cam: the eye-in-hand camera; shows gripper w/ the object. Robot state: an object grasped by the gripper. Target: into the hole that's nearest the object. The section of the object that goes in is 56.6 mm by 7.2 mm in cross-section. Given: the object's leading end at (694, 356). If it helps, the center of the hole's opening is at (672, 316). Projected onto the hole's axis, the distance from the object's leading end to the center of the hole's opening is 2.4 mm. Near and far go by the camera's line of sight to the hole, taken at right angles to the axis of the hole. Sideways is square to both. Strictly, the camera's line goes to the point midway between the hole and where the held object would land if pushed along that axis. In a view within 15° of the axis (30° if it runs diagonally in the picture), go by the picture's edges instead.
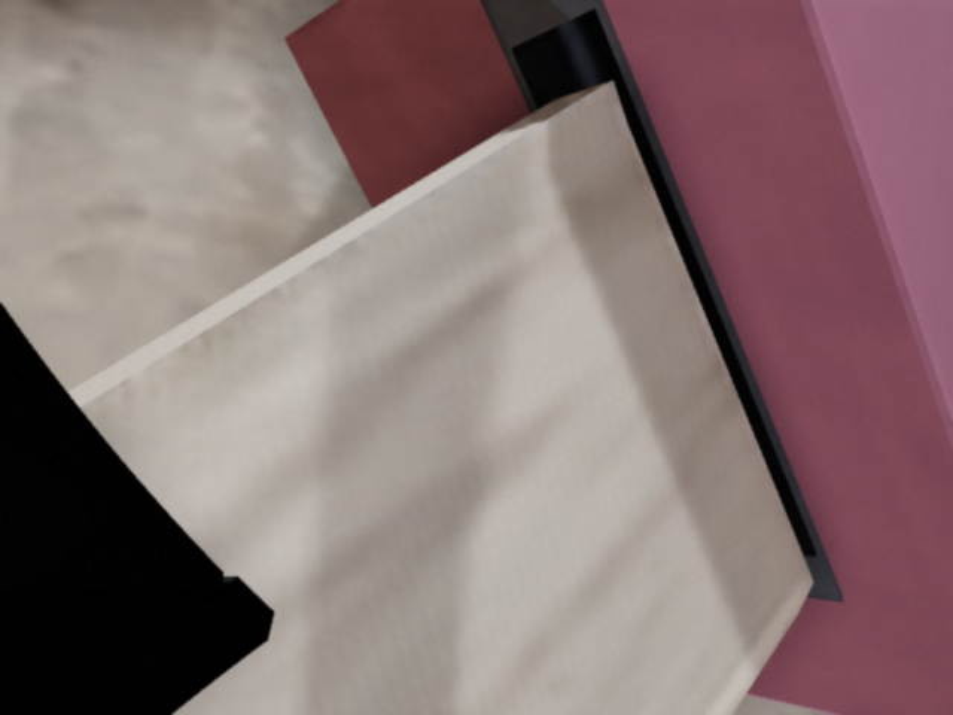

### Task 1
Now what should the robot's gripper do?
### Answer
Tilt the object's rear end 3° closer to the camera, pivoting on its leading end. Shift the object 4.3 mm left. Then push it straight in.
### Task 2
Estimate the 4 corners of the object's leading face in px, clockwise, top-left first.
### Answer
(555, 99), (614, 78), (815, 582), (756, 572)
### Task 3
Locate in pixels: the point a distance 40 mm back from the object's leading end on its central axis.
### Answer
(415, 641)
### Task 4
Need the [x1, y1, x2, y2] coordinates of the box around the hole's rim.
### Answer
[510, 7, 818, 557]
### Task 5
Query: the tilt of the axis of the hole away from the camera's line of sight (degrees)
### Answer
43°
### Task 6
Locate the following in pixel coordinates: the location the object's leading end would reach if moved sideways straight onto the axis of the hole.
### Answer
(660, 327)
